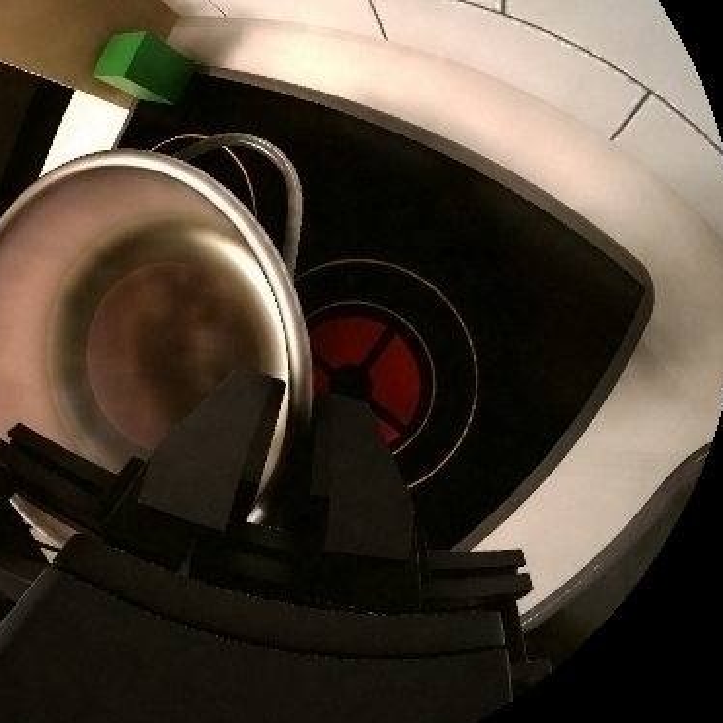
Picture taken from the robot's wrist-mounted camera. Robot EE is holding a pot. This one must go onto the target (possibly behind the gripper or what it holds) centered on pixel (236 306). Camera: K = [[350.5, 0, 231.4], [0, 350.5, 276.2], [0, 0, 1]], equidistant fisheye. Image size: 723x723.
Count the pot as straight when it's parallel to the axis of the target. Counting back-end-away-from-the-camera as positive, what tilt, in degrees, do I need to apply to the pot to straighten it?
17.8 degrees
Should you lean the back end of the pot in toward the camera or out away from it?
away
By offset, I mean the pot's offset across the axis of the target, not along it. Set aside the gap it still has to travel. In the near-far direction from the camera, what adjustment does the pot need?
Move it nearer the camera.
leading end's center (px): (162, 360)
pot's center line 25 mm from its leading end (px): (126, 365)
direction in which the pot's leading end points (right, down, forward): [0.30, 0.15, 0.94]
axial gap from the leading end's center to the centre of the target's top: 26.7 mm
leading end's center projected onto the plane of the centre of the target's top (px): (205, 353)
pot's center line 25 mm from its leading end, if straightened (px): (110, 368)
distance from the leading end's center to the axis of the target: 26.8 mm
